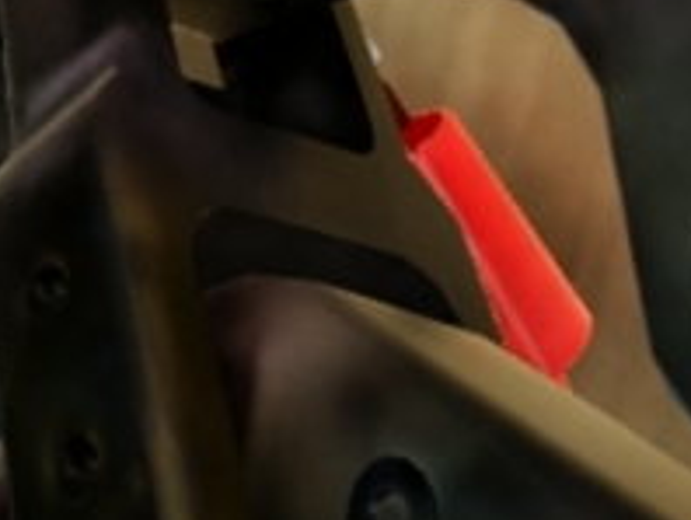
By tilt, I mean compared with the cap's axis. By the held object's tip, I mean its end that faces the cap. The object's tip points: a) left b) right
b
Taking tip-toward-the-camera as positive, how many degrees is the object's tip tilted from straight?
-8 degrees
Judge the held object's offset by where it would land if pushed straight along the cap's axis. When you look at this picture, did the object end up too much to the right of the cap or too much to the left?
right
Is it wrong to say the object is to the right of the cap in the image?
No
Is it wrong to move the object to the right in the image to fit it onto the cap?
Yes
